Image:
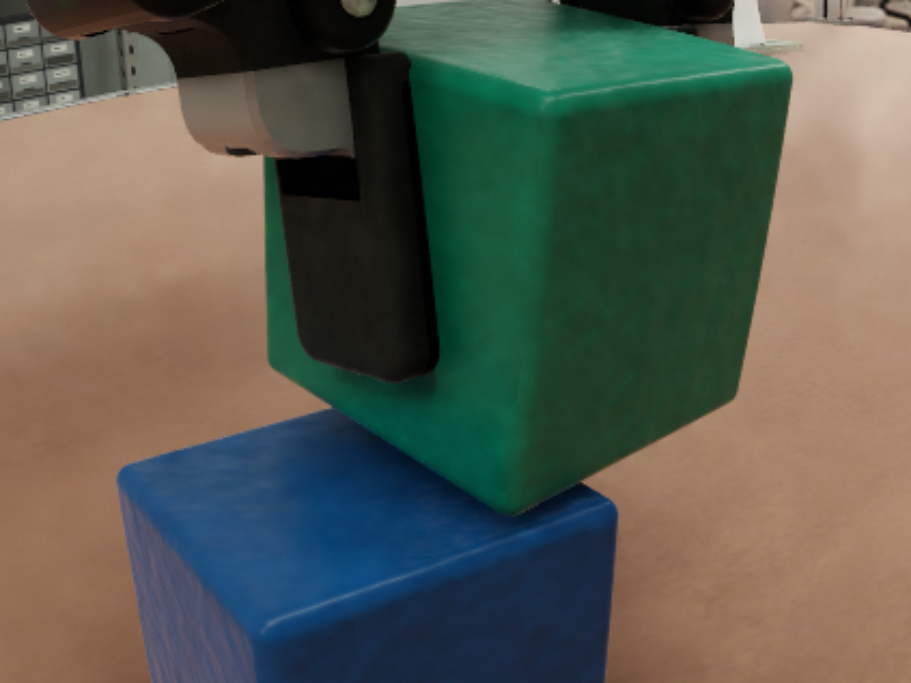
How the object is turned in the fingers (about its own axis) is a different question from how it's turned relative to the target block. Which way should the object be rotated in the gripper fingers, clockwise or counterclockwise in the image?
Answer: Clockwise
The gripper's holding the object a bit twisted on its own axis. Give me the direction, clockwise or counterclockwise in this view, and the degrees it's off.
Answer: Counterclockwise, 3°
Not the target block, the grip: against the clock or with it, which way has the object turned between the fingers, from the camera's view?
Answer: against
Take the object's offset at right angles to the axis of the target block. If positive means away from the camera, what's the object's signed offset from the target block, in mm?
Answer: +20 mm
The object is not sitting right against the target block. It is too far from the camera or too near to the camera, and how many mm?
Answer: Too far from the camera, by 20 mm.
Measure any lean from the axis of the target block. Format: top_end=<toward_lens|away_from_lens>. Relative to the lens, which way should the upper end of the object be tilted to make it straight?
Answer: top_end=away_from_lens
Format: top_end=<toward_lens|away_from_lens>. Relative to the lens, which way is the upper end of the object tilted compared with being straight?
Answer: top_end=toward_lens
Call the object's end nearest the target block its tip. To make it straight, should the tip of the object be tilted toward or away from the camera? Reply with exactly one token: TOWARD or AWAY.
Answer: TOWARD
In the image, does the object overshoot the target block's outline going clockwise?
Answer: No.
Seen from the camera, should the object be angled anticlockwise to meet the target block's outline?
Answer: No
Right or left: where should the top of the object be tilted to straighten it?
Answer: left
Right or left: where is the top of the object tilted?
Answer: right
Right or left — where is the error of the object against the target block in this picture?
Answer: Right
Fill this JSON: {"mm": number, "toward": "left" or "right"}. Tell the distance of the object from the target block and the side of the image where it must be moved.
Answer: {"mm": 21, "toward": "left"}
